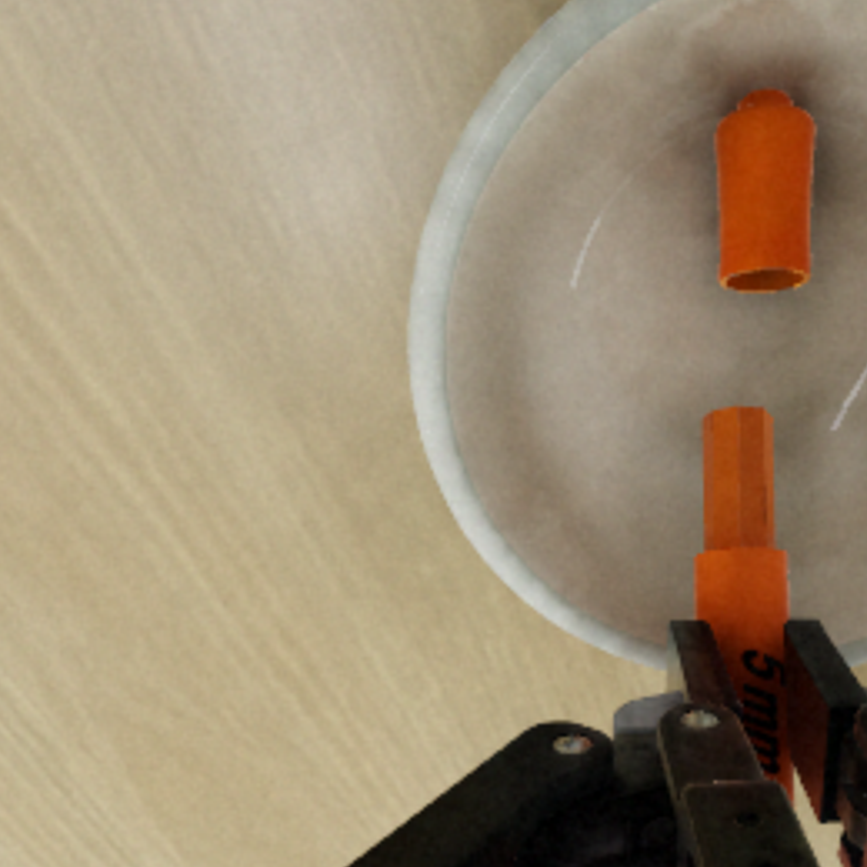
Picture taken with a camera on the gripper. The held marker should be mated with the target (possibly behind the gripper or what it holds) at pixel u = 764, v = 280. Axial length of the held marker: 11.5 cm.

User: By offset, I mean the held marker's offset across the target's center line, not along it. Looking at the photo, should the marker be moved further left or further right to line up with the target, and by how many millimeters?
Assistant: Further right, 5 mm
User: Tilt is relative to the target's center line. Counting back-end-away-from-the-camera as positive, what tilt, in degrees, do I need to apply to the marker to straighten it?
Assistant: 11 degrees
